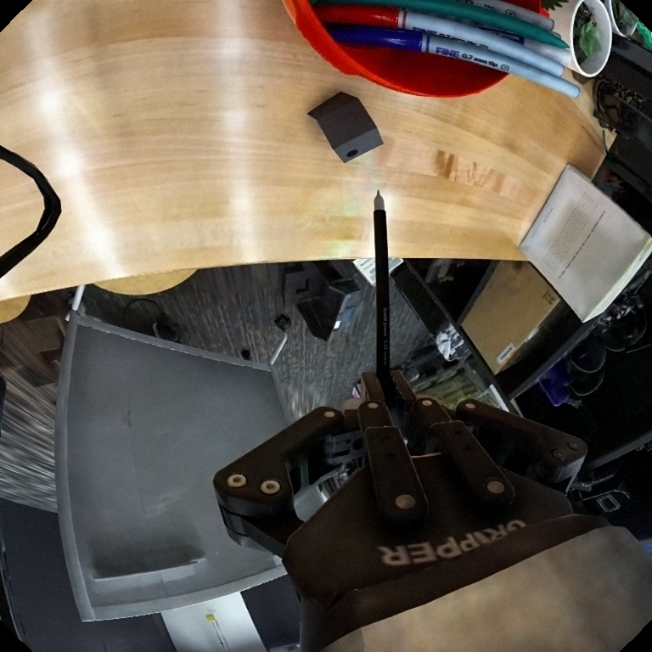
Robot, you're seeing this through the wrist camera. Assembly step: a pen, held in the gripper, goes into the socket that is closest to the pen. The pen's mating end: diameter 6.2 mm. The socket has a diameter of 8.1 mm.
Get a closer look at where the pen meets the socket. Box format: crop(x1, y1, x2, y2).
crop(290, 110, 430, 250)
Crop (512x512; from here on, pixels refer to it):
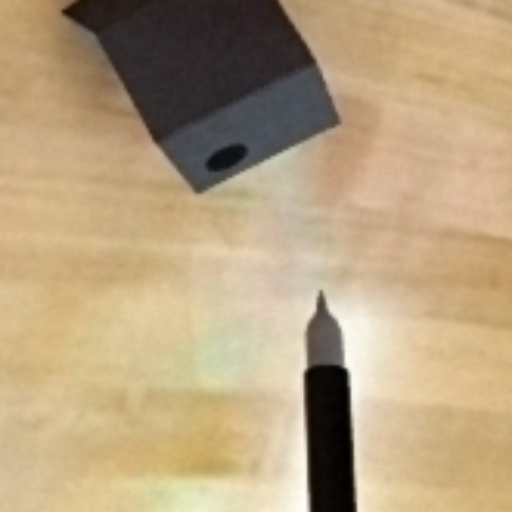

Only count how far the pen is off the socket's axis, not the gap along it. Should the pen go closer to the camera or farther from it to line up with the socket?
Farther

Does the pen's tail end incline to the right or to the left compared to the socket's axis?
Left

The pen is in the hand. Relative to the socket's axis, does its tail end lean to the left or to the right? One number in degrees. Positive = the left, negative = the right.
20

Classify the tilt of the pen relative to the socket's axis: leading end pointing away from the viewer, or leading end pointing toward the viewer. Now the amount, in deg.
Away, 11 degrees

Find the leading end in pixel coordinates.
[321, 291]

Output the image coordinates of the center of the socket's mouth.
[226, 158]

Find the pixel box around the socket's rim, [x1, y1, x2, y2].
[205, 144, 248, 171]

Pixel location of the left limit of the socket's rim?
[206, 168]

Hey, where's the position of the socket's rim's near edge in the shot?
[221, 148]

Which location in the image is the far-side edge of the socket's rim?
[231, 167]

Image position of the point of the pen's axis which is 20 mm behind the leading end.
[327, 402]

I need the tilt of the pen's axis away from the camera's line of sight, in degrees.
62 degrees

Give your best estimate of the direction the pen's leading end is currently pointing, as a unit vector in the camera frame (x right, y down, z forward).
[0.00, -1.00, 0.05]

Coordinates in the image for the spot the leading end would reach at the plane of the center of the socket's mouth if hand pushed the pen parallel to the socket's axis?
[239, 139]

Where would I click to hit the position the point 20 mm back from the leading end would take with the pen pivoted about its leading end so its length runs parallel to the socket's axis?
[374, 398]
